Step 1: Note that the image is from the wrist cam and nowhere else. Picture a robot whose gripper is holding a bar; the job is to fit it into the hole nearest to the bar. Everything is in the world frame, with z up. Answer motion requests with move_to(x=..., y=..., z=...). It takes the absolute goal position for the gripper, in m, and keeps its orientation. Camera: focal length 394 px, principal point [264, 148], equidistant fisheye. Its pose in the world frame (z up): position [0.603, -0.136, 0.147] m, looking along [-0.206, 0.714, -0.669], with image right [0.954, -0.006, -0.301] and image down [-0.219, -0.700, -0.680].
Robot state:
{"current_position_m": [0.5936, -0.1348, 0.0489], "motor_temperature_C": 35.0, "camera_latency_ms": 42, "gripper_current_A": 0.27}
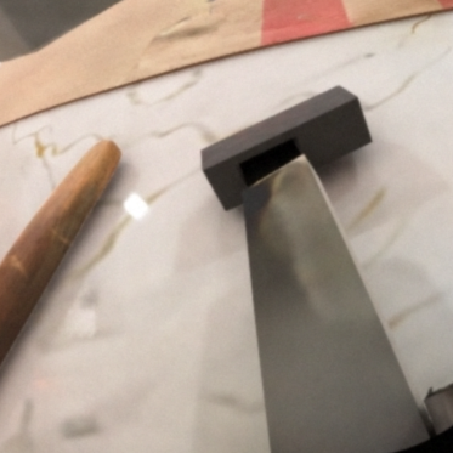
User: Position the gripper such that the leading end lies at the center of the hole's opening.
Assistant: move_to(x=0.5875, y=-0.1129, z=0.0415)
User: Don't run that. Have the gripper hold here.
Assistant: move_to(x=0.5936, y=-0.1348, z=0.0489)
